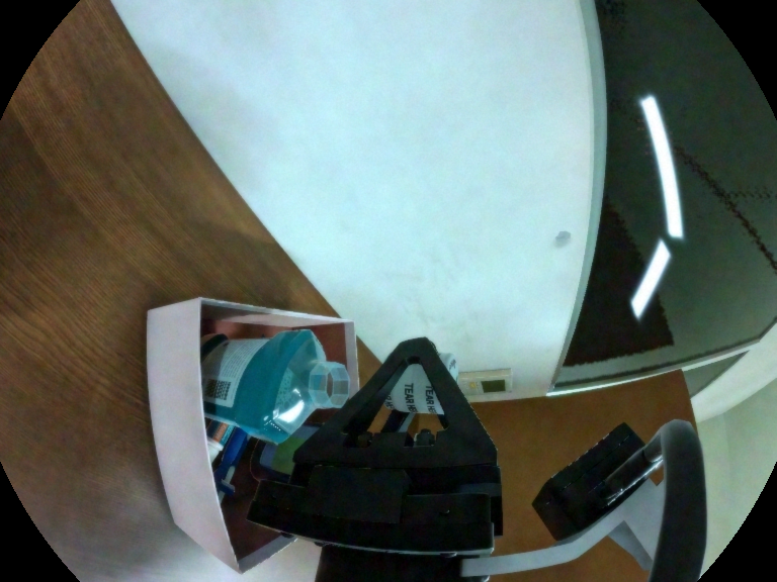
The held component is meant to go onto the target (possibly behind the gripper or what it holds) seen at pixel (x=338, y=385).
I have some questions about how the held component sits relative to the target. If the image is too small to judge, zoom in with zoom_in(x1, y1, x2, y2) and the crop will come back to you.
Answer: zoom_in(300, 310, 460, 470)
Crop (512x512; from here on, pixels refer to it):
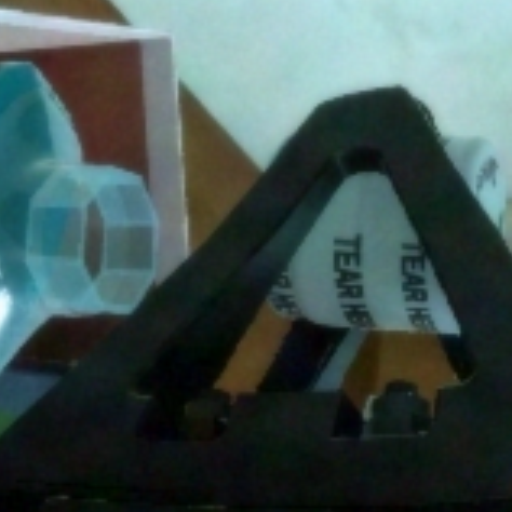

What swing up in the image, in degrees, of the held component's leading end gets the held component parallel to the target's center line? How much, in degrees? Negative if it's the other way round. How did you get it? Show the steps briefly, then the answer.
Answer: Leading end at [293, 222]
20 mm back along its center line: [408, 231]
If it were straight, that would be at [410, 219]
The difference has a component of 11.8 px down in the image
At about 6.25 px/mm, that's 11.8 / 6.25 = 1.9 mm
Its back end leans asin(1.9 / 20) = 5° that way, so its leading end points up in the image
Answer: -5

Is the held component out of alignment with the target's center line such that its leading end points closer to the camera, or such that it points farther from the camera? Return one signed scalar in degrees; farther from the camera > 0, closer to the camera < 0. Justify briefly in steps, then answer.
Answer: If it were straight, the held component would be seen about 68° from end-on
It's seen about 66° from end-on
Its back end leans 68 - 66 = 2° closer to the camera, so its leading end points farther from the camera
Answer: 2

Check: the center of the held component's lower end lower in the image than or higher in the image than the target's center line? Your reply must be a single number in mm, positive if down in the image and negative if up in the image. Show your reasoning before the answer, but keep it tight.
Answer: Leading end at [293, 222], target at [120, 241]
Gap along the axis ≈ 28.5 mm
Pushed straight on, it lands at [144, 222]
Its miss has a component of 19.9 px up in the image
Scale that way ≈ 5.65 px/mm
Offset = 19.9 / 5.65 = 3.5 mm
Answer: -3.5

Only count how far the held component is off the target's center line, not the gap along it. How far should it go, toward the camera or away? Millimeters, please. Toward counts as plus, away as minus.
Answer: +7.7 mm

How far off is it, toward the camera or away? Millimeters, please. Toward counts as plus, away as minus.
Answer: -7.7 mm

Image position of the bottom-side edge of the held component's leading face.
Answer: [285, 316]

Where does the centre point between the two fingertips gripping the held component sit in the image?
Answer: [380, 155]

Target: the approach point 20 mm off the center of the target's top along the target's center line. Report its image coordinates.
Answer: [226, 244]

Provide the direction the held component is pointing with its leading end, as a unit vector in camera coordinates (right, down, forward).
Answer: [-0.90, 0.05, 0.43]

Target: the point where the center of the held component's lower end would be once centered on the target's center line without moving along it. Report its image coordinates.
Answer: [275, 244]
